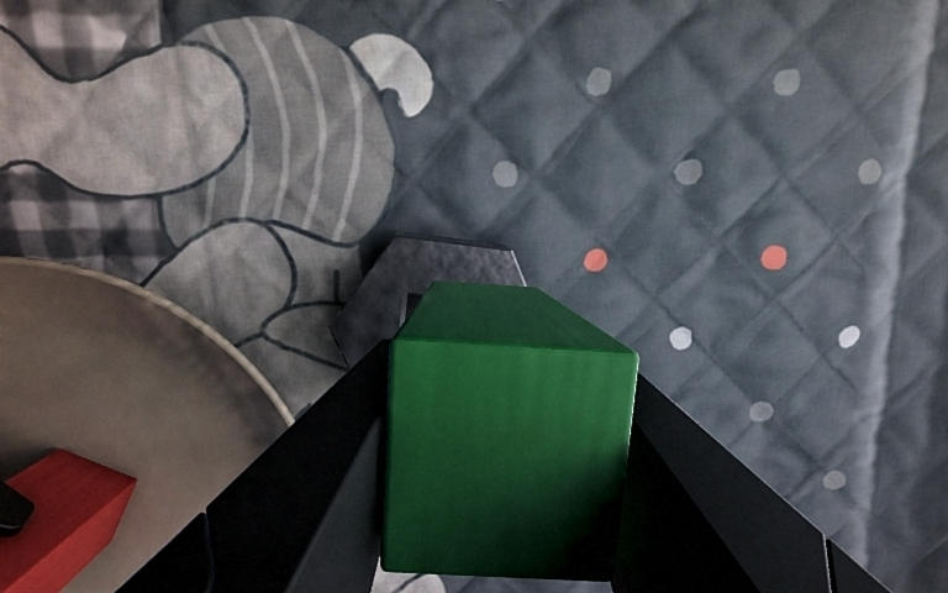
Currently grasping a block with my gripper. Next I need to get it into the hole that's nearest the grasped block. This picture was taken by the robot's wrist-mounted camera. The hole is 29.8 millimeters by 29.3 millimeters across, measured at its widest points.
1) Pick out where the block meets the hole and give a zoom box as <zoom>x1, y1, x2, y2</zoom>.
<zoom>190, 163, 620, 593</zoom>
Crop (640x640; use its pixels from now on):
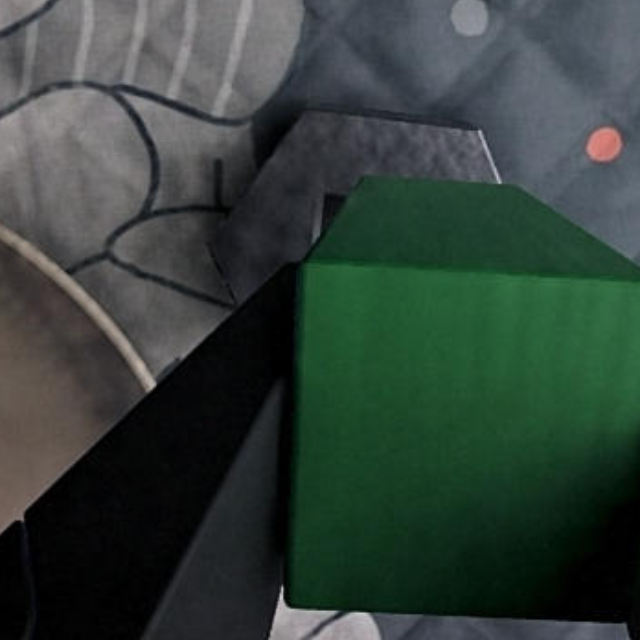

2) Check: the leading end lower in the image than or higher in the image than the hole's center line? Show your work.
Leading end at [435, 258], hole at [375, 264]
Gap along the axis ≈ 31.7 mm
Pushed straight in, it lands at [427, 220]
Its miss has a component of 42.8 px up in the image
Scale that way ≈ 4.33 px/mm
Offset = 42.8 / 4.33 = 9.9 mm
Answer: Higher

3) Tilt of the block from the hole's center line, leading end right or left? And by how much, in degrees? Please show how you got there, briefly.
Leading end at [435, 258]
50 mm back along its center line: [455, 364]
If it were straight, that would be at [462, 389]
The difference has a component of 7.0 px left
At about 9.74 px/mm, that's 7.0 / 9.74 = 0.7 mm
Its tail end leans asin(0.7 / 50) = 1° that way, so its leading end points right
Answer: Right, 1°

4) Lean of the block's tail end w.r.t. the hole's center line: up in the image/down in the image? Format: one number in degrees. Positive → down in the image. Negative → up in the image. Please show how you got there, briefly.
Leading end at [435, 258]
50 mm back along its center line: [455, 364]
If it were straight, that would be at [462, 389]
The difference has a component of 24.1 px up in the image
At about 9.13 px/mm, that's 24.1 / 9.13 = 2.6 mm
Its tail end leans asin(2.6 / 50) = 3° that way, so its leading end points down in the image
Answer: -3

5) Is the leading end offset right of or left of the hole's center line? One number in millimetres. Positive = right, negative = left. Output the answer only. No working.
11.7

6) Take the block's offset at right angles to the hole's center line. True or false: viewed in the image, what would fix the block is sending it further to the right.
False

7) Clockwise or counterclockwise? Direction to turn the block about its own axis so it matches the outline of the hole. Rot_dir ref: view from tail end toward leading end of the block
Clockwise

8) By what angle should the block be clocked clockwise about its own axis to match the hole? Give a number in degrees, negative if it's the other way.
3
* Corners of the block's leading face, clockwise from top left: [361, 174], [520, 184], [506, 339], [352, 331]
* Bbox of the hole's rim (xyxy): [304, 191, 448, 333]
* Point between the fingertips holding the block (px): [443, 307]
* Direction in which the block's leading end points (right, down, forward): [-0.02, -0.13, 0.99]
